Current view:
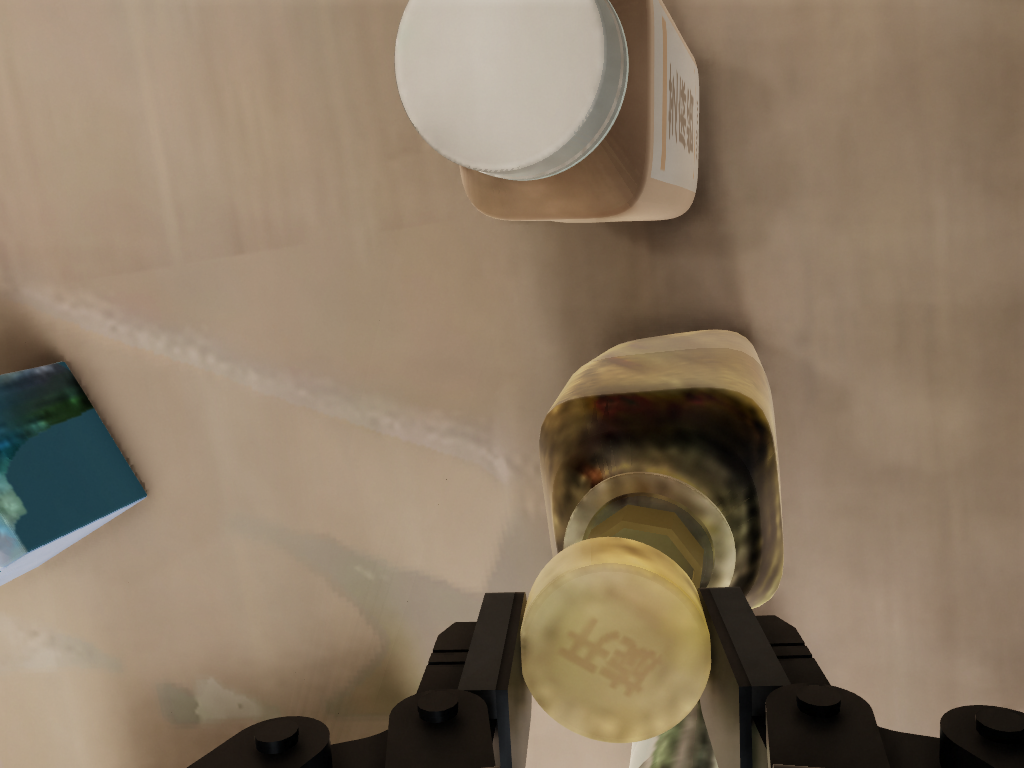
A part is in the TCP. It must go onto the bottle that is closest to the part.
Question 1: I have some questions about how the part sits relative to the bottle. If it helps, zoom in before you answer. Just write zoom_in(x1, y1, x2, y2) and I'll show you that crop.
zoom_in(450, 450, 760, 760)
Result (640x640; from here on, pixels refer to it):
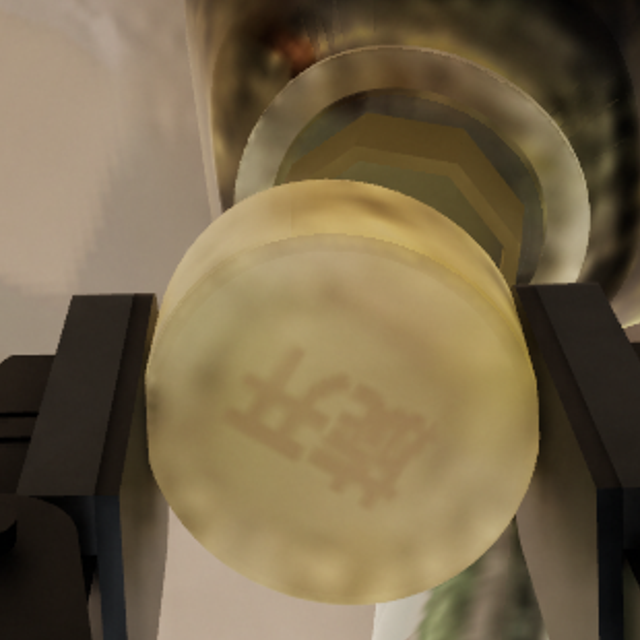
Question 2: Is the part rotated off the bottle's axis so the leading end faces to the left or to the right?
Left
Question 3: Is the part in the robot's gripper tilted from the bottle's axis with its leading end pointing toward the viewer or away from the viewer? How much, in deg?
8° away
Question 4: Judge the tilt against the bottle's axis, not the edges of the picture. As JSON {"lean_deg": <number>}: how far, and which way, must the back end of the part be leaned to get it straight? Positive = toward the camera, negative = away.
{"lean_deg": -8}
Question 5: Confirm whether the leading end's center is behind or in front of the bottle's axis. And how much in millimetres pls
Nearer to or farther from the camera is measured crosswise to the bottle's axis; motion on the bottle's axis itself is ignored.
2.3 mm in front
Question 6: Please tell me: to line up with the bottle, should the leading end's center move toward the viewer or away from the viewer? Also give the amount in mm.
2.3 mm away
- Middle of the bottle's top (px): (390, 269)
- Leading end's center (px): (336, 352)
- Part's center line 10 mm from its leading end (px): (344, 396)
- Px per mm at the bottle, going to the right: 10.8
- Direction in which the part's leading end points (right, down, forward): [0.06, -0.07, 1.00]
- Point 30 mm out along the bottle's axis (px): (353, 414)
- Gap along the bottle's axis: 25.1 mm
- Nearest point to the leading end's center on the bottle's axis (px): (360, 386)
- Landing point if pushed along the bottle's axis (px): (369, 239)
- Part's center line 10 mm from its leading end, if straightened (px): (320, 408)
